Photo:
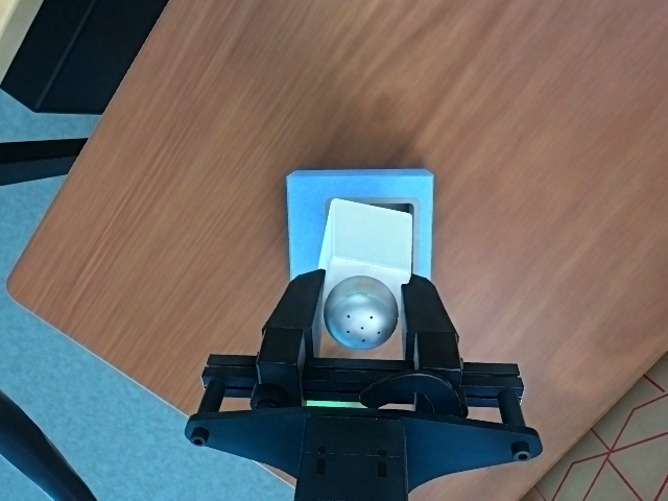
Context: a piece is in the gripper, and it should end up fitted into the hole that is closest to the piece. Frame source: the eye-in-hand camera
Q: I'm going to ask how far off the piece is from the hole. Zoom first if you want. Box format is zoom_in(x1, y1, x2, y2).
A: zoom_in(200, 70, 470, 340)
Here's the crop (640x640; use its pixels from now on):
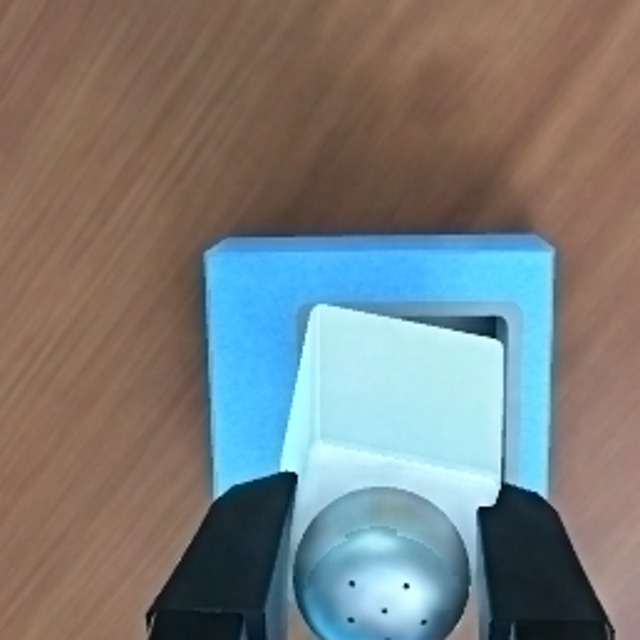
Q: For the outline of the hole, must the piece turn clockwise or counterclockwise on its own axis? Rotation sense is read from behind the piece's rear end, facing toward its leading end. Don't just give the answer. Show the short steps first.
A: Across its leading end, its midline runs from (296, 384) to (482, 421)
Matched to the hole, that would run from (294, 403) to (485, 403)
So it's rolled about 13° clockwise
=> counterclockwise
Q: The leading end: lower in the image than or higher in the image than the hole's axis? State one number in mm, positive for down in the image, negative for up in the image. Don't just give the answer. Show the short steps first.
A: Leading end at (389, 403), hole at (409, 407)
Gap along the axis ≈ 23.9 mm
Pushed straight in, it lands at (389, 378)
Its miss has a component of 29.1 px up in the image
Scale that way ≈ 4.58 px/mm
Offset = 29.1 / 4.58 = 6.4 mm
=> -6.4
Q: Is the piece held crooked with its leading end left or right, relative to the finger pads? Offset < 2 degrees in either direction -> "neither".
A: neither
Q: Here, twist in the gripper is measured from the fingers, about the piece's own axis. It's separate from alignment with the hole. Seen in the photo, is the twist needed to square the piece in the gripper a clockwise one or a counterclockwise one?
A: It's a counterclockwise twist.
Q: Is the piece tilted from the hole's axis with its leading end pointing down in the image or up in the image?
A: up
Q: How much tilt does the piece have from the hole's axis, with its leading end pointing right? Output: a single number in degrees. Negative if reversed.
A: 0
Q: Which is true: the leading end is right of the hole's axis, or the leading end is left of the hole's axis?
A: left
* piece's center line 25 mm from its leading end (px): (388, 458)
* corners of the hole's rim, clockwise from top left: (310, 316), (508, 315), (504, 495), (314, 495)
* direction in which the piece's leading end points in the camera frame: [0.06, -0.41, 0.91]
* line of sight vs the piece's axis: 23 degrees
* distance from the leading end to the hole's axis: 7.6 mm
